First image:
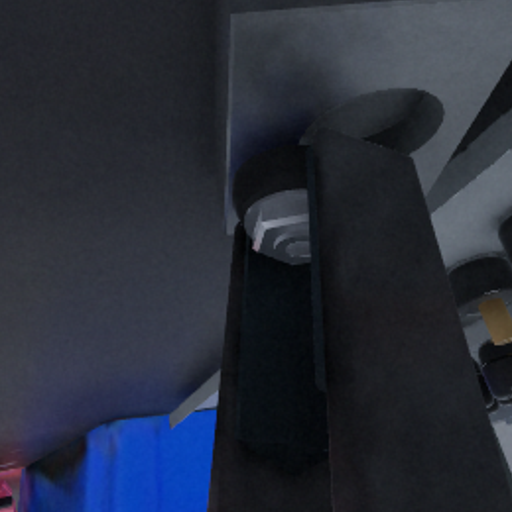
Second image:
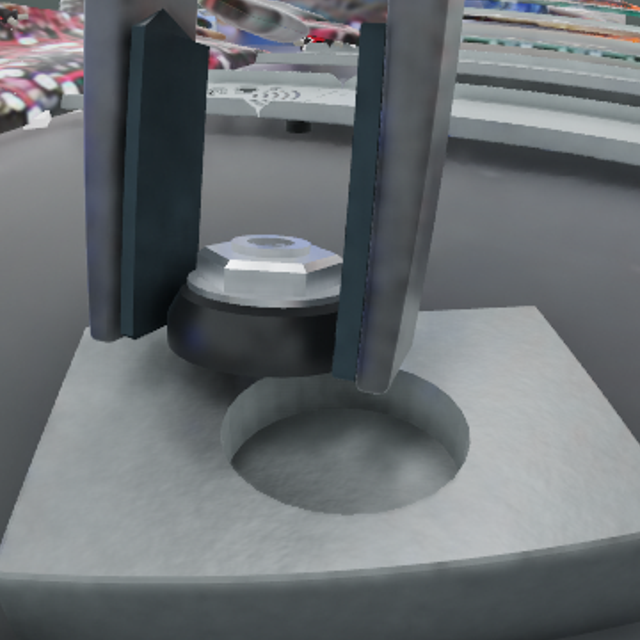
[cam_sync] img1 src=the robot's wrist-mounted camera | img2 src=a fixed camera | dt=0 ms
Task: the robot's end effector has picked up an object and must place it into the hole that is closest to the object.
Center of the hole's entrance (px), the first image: (371, 135)
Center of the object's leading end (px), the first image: (298, 185)
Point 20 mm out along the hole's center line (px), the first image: (404, 220)
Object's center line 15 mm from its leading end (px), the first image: (302, 249)
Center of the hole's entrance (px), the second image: (346, 426)
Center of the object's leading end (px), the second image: (266, 340)
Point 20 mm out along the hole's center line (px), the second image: (350, 290)
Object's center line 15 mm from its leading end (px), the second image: (271, 242)
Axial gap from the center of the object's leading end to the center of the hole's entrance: 4.3 mm
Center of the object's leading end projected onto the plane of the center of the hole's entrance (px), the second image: (267, 365)
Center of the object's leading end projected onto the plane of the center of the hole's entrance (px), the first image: (294, 168)
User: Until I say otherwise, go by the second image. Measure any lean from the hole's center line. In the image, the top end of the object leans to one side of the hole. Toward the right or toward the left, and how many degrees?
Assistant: Toward the right, 4.1°
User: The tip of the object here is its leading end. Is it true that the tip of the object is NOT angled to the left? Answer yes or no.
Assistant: no
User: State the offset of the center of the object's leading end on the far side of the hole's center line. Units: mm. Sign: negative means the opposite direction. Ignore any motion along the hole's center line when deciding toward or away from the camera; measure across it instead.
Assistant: 15.6
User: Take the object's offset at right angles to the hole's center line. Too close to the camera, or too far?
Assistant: Too far.
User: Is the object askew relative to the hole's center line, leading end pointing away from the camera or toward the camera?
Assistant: Toward
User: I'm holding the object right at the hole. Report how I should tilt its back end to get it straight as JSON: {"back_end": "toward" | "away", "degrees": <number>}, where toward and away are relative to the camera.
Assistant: {"back_end": "toward", "degrees": 11.5}
